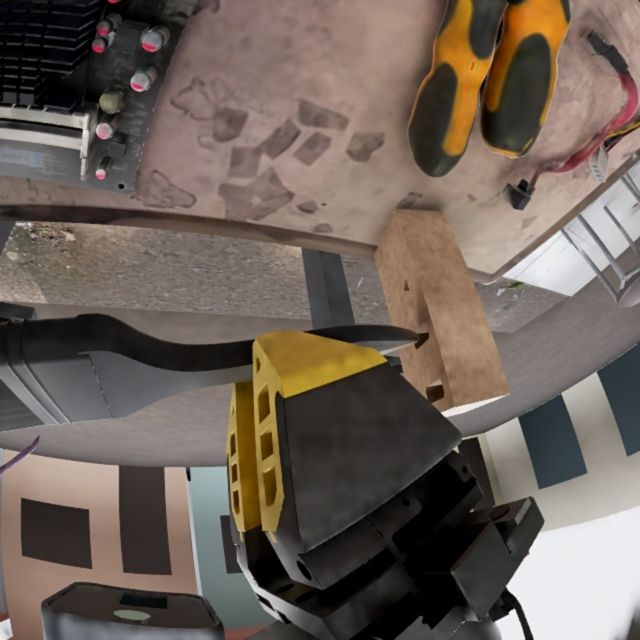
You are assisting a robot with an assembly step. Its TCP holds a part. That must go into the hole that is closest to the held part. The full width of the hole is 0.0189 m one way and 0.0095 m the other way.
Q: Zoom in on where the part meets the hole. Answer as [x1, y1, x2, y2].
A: [310, 290, 440, 420]
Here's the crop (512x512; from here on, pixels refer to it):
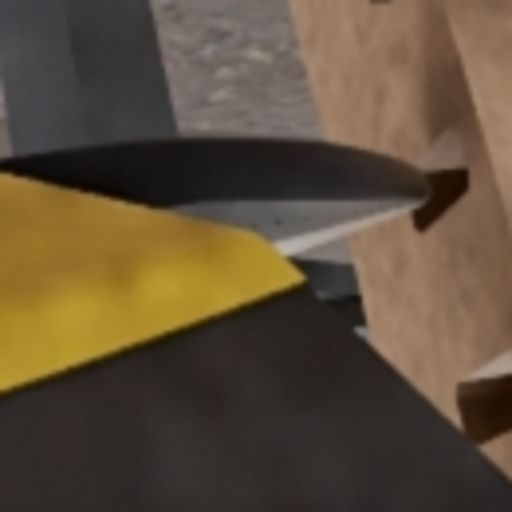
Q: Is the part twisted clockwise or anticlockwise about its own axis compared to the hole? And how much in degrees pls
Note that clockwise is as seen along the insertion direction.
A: anticlockwise, 5°
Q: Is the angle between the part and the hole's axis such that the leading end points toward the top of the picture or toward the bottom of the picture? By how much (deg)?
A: up, 2°
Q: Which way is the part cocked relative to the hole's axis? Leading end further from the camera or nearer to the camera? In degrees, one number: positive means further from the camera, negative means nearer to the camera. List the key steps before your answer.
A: If it were straight, the part would be seen about 63° from end-on
It's seen about 40° from end-on
Its rear end leans 63 - 40 = 23° nearer to the camera, so its leading end points further from the camera
Final answer: 23
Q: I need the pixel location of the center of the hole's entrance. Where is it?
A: (435, 182)
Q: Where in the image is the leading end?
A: (420, 184)
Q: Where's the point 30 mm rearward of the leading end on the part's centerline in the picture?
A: (263, 209)
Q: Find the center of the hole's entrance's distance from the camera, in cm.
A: 17.9 cm
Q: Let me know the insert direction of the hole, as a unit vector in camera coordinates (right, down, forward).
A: [0.98, -0.07, 0.18]
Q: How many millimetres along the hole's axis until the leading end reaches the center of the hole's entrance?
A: 2.3 mm
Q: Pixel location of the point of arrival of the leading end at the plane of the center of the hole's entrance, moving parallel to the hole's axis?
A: (435, 183)
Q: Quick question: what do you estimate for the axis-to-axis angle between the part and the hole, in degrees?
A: 23°
